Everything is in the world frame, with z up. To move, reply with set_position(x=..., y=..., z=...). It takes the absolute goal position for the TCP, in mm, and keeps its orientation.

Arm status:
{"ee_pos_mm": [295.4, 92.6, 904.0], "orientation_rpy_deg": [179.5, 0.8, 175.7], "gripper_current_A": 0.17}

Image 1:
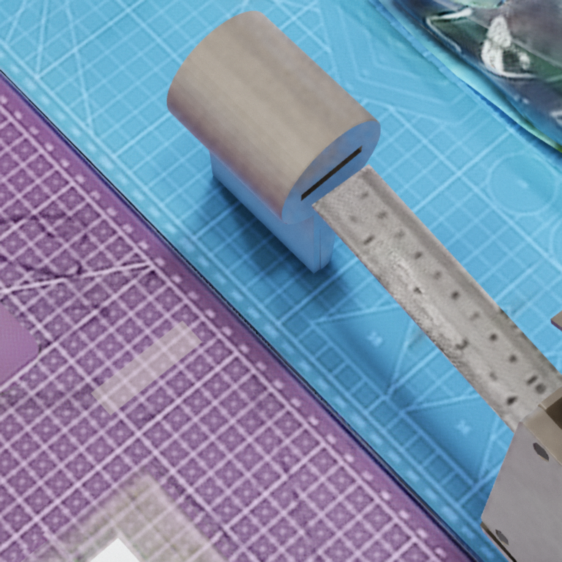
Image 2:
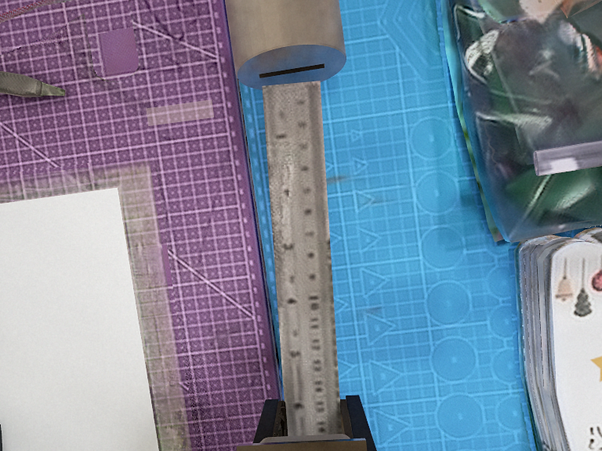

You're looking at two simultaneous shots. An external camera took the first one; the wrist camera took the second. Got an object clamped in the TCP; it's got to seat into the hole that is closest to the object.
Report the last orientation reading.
[179.5, 0.8, 175.7]

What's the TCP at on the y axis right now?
92.6

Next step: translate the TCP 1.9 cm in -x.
set_position(x=276.4, y=92.6, z=904.0)
